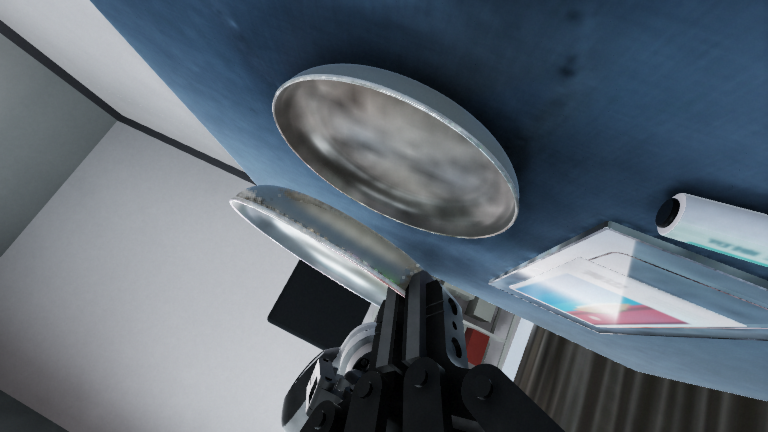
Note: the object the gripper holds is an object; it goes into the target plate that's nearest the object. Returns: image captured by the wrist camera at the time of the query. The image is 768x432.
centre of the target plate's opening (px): [387, 177]
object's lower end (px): [355, 245]
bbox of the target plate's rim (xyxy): [275, 79, 514, 236]
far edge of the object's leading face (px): [348, 257]
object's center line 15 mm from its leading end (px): [341, 267]
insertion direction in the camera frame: [0.43, -0.86, 0.28]
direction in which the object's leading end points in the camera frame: [0.50, -0.81, 0.31]
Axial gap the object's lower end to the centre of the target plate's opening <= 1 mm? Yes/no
no
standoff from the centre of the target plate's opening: 36.8 mm
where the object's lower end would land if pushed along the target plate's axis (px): [382, 192]
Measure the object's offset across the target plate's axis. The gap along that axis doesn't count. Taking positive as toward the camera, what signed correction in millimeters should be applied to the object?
+24.2 mm
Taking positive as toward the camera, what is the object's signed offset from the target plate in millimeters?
-24.2 mm
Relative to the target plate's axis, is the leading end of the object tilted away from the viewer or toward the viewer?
away
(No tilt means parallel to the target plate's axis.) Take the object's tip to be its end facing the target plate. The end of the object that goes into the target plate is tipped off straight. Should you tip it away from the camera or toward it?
toward
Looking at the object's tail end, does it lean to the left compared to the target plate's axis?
yes
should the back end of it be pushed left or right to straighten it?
right
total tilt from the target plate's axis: 5.4°
